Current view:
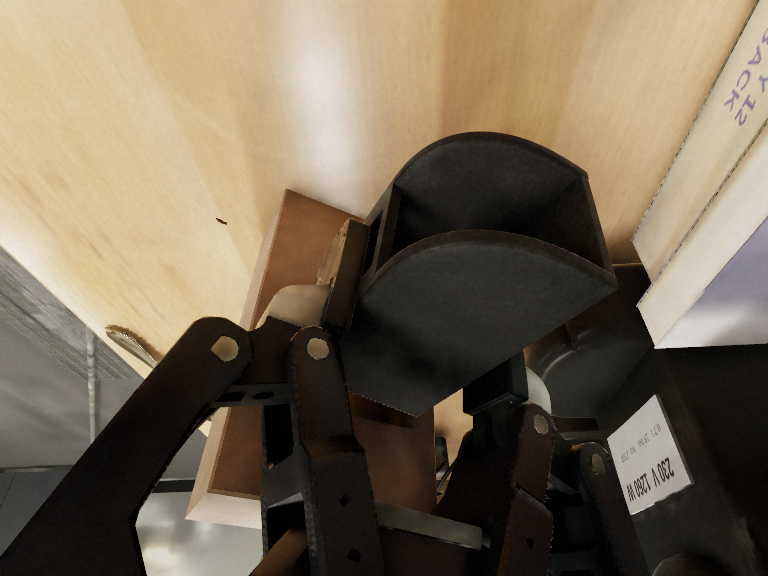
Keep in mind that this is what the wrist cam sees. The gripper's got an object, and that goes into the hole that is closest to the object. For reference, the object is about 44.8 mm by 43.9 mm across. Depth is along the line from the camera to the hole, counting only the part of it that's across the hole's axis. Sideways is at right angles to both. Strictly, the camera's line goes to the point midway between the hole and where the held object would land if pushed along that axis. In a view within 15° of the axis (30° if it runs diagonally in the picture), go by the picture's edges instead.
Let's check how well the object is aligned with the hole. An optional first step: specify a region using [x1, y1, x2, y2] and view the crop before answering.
[230, 10, 670, 450]
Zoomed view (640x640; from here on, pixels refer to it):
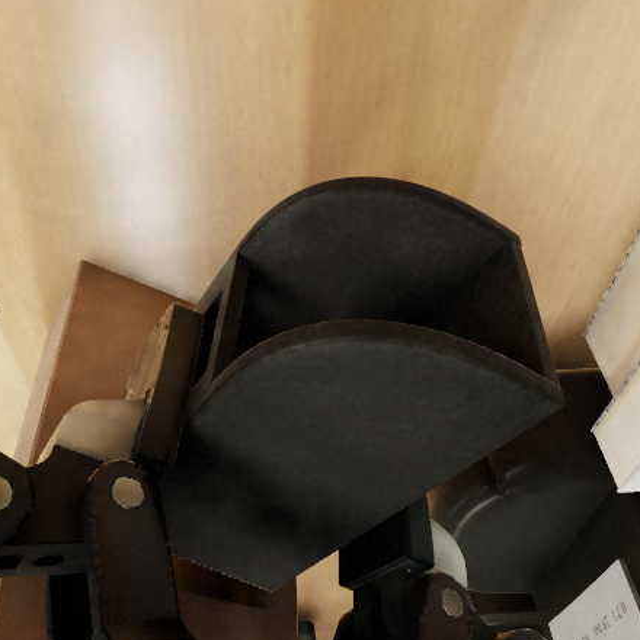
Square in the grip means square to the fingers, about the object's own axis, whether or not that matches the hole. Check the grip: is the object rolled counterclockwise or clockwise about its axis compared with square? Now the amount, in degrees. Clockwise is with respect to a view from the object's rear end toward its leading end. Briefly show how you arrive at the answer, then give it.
Across its leading end, its midline runs from (123, 446) to (279, 513)
Square in the fingers, that would run from (122, 451) to (279, 508)
So it's rolled about 4° clockwise
Final answer: 4° clockwise
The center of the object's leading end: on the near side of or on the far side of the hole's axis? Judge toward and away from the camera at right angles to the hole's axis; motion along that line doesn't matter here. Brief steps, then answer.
Leading end at (204, 481), hole at (186, 501)
Gap along the axis ≈ 8.3 mm
Pushed straight in, it lands at (190, 496)
Its miss has a component of 6.4 px to the far side
Scale that way ≈ 3.17 px/mm
Offset = 6.4 / 3.17 = 2.0 mm
Final answer: Far side
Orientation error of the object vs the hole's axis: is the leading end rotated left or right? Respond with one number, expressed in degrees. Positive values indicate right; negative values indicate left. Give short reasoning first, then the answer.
Leading end at (204, 481)
50 mm back along its center line: (322, 364)
If it were straight, that would be at (318, 362)
The difference has a component of 4.2 px right
At about 5.19 px/mm, that's 4.2 / 5.19 = 0.8 mm
Its rear end leans asin(0.8 / 50) = 1° that way, so its leading end points left
Final answer: -1
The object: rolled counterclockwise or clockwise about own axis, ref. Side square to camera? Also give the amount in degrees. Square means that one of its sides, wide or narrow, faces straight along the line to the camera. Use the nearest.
28° counterclockwise
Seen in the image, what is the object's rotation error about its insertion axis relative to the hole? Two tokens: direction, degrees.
clockwise 7
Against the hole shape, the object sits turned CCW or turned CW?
CW
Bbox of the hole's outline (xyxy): [83, 400, 266, 611]
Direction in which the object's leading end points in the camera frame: [-0.48, 0.53, 0.70]
